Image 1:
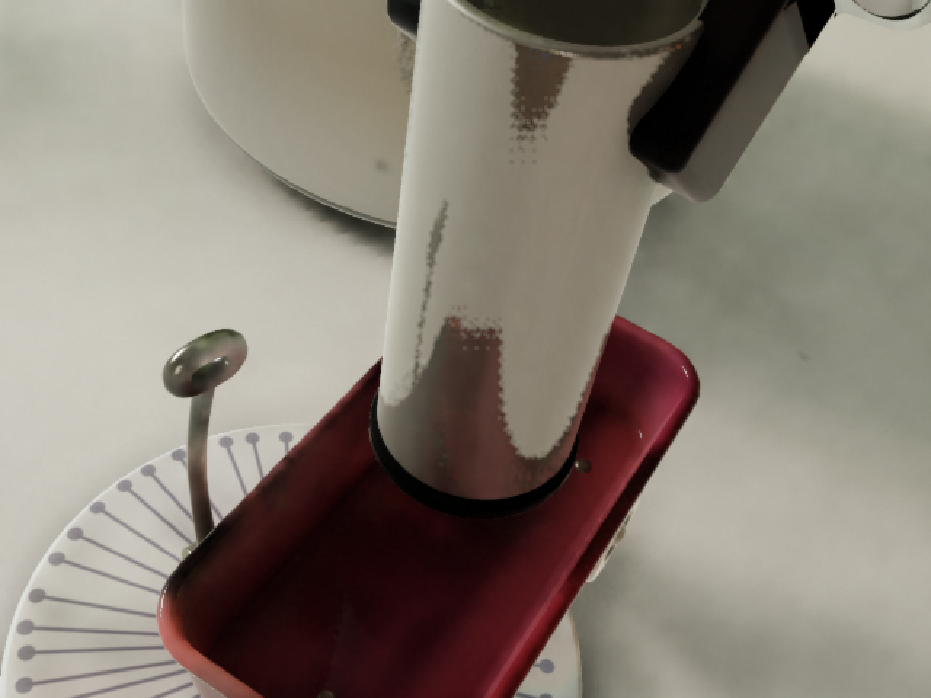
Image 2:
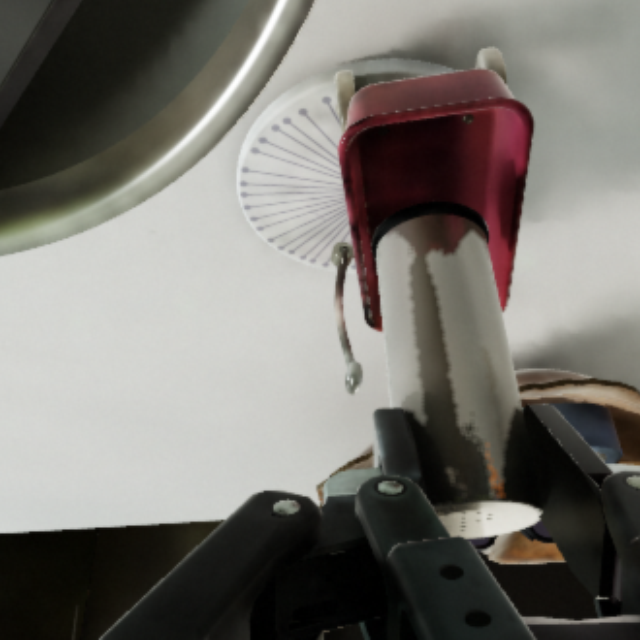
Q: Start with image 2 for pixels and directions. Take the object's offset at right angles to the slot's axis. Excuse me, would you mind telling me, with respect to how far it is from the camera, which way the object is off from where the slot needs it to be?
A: Too near the camera
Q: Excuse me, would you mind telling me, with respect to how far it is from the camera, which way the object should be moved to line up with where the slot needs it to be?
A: Farther from the camera
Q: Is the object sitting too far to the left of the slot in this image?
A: Yes
